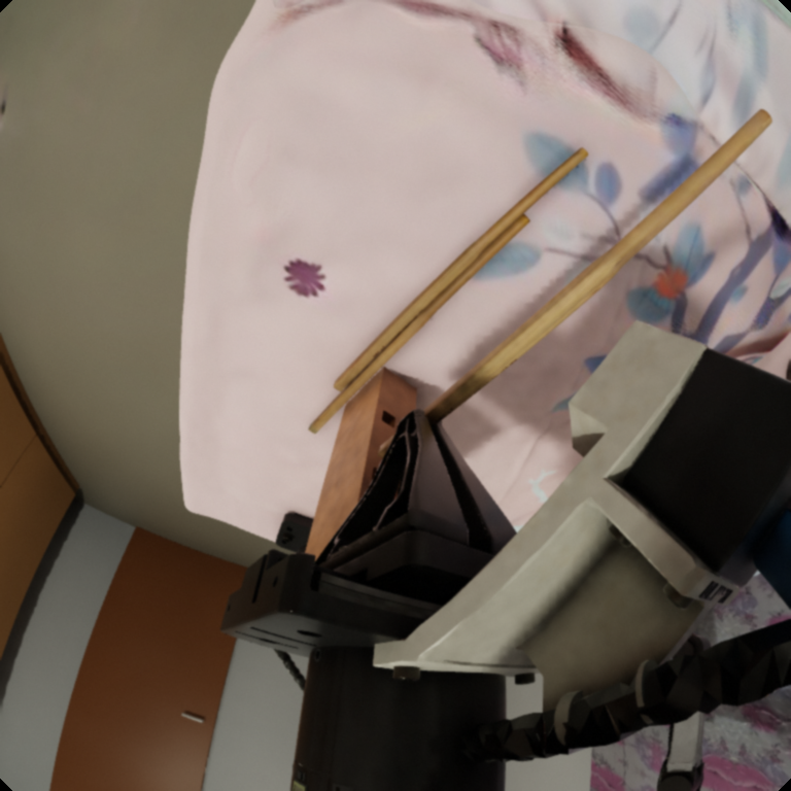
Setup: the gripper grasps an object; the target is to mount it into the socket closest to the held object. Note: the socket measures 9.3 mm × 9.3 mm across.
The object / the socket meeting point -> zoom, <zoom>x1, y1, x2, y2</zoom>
<zoom>320, 430, 430, 540</zoom>
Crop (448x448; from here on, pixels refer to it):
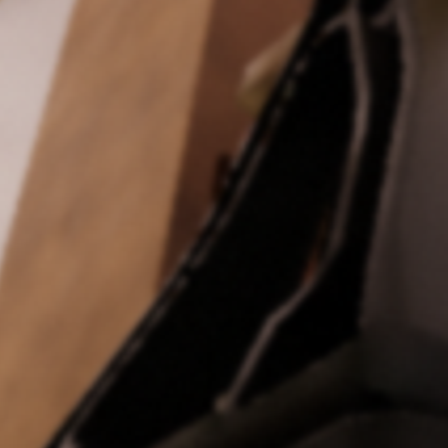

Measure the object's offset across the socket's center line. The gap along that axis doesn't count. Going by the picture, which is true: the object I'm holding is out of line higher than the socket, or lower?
higher

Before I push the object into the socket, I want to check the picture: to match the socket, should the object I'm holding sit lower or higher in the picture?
lower

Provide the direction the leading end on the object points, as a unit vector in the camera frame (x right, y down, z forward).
[-0.56, 0.54, 0.62]

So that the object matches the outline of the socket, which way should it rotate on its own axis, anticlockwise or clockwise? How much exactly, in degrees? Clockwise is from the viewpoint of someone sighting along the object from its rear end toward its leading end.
Unclear from this view: probably between 3° clockwise and 25° anticlockwise. I'd look again from closer, or from another side.

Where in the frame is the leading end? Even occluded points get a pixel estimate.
(260, 100)

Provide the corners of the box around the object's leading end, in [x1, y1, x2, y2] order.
[230, 65, 289, 135]

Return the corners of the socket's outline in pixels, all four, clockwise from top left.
(219, 149), (278, 183), (270, 241), (209, 207)

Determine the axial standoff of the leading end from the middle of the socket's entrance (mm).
11

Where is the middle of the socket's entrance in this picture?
(244, 195)

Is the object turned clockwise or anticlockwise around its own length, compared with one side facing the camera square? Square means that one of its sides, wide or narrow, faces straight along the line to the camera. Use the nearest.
anticlockwise

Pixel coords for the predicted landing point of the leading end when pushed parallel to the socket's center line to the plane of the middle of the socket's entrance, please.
(204, 143)
